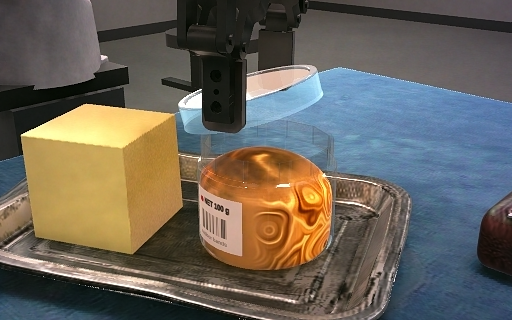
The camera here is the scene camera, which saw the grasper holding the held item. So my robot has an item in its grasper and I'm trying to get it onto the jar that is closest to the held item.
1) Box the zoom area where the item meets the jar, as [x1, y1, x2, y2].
[50, 0, 350, 300]
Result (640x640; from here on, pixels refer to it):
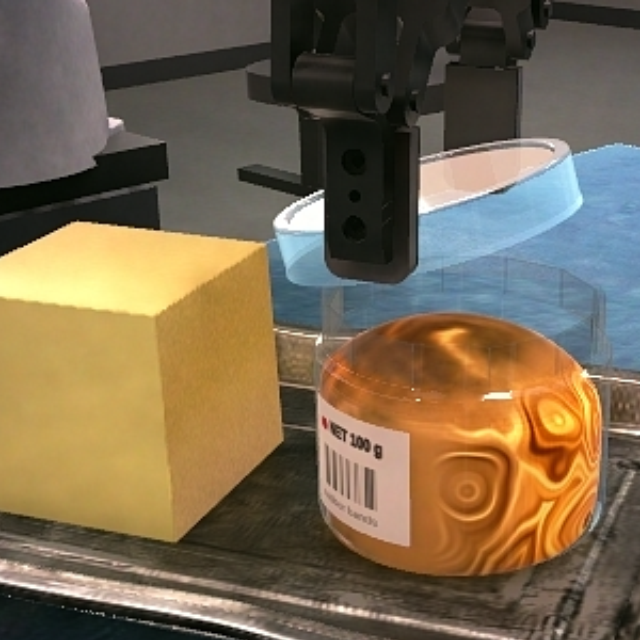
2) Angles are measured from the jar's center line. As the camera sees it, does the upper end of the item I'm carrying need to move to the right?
Yes
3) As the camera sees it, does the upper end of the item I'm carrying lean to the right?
No
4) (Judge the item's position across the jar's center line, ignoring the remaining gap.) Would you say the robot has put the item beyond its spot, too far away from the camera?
Yes
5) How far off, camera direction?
3 mm too far from the camera.
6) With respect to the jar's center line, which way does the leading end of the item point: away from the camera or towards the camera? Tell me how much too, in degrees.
Towards, 4°
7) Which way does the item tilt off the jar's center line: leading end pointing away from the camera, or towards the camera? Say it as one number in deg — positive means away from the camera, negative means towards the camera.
-4
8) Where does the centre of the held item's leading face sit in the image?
(433, 233)
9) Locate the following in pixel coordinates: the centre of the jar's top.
(464, 296)
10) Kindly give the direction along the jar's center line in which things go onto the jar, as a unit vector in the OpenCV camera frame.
[0.00, 0.93, 0.37]
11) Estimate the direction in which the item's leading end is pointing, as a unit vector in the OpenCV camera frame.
[0.25, 0.93, 0.28]
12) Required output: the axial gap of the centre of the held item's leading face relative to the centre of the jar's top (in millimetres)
17 mm
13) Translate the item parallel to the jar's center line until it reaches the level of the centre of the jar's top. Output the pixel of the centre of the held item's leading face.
(433, 292)
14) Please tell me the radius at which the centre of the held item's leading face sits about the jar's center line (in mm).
9 mm
